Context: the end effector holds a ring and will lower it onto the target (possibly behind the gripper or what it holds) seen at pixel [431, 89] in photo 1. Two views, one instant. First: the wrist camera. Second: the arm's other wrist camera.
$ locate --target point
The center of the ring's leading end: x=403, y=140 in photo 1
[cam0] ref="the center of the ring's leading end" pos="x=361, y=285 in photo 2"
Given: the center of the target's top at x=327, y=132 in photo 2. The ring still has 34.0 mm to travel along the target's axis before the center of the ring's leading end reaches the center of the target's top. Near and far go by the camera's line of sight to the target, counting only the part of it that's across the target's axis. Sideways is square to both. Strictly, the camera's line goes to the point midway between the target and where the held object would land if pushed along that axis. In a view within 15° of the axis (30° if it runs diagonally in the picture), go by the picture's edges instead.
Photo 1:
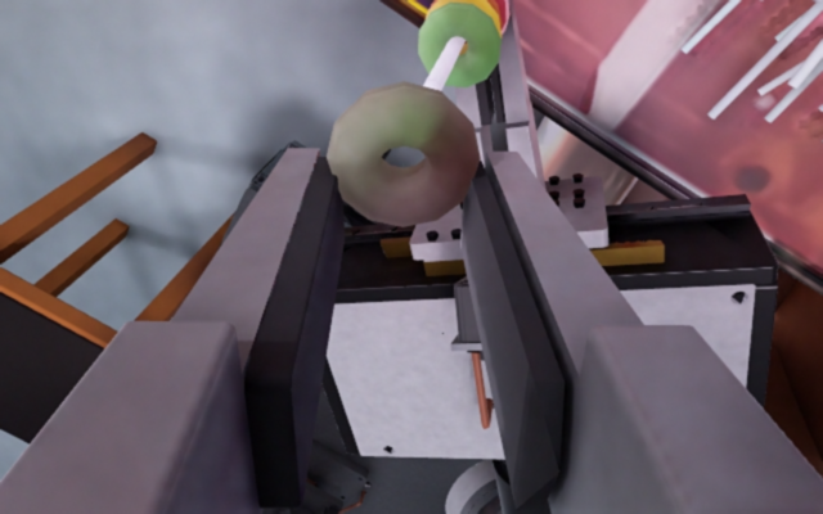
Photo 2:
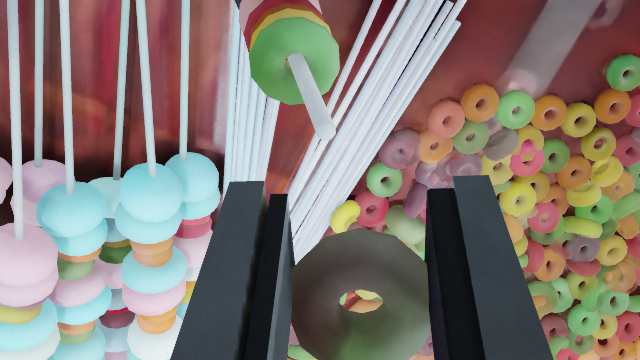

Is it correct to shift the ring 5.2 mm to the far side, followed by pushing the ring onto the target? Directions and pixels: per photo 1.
No. Tilt the ring's rear end 15° left, pivoting on its leading end. Then make that move, and slide it straight on.
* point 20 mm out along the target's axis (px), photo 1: x=406, y=131
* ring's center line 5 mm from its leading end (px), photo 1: x=403, y=162
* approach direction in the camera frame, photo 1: [0.21, -0.53, 0.82]
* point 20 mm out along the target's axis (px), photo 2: x=355, y=194
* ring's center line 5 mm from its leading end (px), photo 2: x=361, y=306
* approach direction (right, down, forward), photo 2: [-0.18, -0.49, 0.85]
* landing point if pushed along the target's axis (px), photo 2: x=313, y=159
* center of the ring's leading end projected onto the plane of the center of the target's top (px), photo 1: x=447, y=64
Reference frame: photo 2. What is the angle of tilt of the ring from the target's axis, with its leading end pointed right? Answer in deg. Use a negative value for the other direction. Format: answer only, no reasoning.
10
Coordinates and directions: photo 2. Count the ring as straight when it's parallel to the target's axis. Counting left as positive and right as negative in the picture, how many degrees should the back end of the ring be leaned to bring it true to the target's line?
-10°
